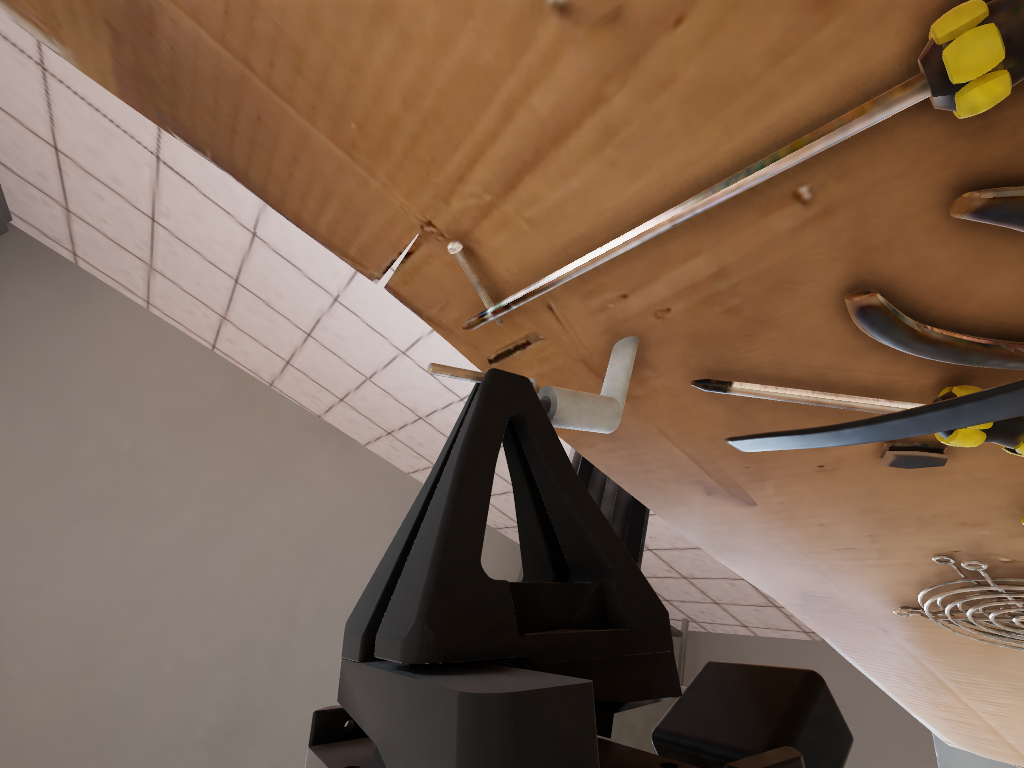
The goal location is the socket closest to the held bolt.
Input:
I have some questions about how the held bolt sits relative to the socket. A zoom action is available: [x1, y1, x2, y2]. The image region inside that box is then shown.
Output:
[470, 310, 590, 430]
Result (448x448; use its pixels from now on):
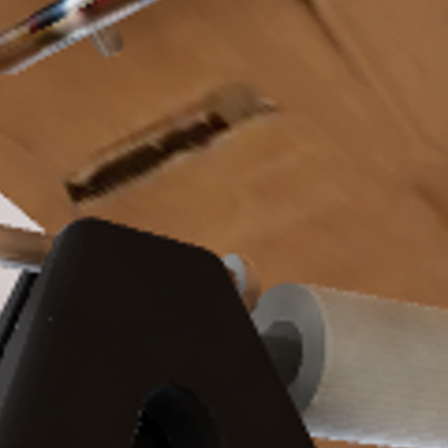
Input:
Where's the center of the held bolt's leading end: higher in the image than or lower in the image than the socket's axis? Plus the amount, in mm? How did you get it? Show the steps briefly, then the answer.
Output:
Leading end at (252, 292), socket at (279, 355)
Gap along the axis ≈ 1.9 mm
Pushed straight in, it lands at (270, 295)
Its miss has a component of 58.2 px up in the image
Scale that way ≈ 11.58 px/mm
Offset = 58.2 / 11.58 = 5.0 mm
Answer: Higher, 5.0 mm
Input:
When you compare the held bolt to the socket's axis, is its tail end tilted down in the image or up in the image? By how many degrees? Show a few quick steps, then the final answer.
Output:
Leading end at (252, 292)
20 mm back along its center line: (50, 255)
If it were straight, that would be at (51, 256)
The difference has a component of 0.8 px up in the image
At about 12.44 px/mm, that's 0.8 / 12.44 = 0.1 mm
Its tail end leans asin(0.1 / 20) = 0° that way
Answer: 0°
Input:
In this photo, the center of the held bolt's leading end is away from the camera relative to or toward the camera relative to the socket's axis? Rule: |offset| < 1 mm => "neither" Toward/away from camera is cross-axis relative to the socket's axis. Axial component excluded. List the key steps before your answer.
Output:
Leading end at (252, 292), socket at (279, 355)
Gap along the axis ≈ 1.9 mm
Pushed straight in, it lands at (270, 295)
Its miss has a component of 19.0 px away from the camera
Scale that way ≈ 6.81 px/mm
Offset = 19.0 / 6.81 = 2.8 mm
Answer: Away
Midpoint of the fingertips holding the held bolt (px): (126, 246)
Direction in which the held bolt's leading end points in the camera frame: [0.84, 0.15, 0.52]
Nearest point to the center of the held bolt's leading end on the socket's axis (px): (261, 353)
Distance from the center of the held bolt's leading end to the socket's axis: 5.8 mm
